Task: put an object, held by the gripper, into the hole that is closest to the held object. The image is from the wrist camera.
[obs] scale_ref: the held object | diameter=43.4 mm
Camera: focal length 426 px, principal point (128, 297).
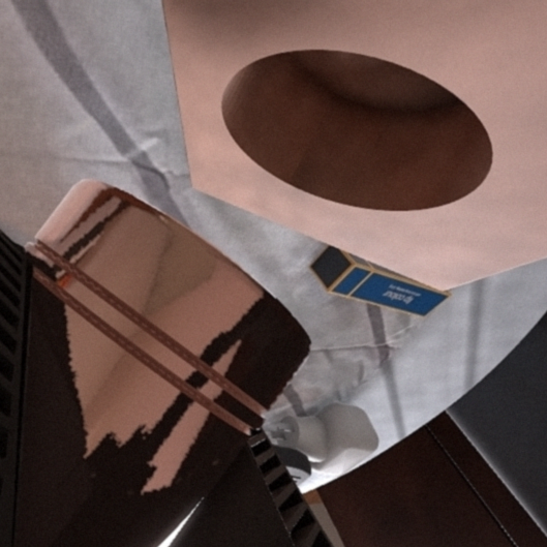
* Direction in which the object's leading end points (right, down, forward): [0.60, -0.80, 0.03]
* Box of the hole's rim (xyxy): [221, 50, 492, 211]
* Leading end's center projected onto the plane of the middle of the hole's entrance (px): (284, 83)

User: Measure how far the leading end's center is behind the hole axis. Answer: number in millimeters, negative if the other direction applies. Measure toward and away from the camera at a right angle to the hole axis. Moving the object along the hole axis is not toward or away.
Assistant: -11
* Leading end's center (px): (190, 266)

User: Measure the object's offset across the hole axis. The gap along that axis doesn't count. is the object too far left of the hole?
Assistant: yes

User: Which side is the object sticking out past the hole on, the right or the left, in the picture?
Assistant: left

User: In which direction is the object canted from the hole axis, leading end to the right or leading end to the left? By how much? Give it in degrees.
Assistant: 9 deg right

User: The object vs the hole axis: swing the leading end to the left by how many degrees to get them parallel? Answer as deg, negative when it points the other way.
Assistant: 9
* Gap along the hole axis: 33 mm
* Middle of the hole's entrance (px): (336, 146)
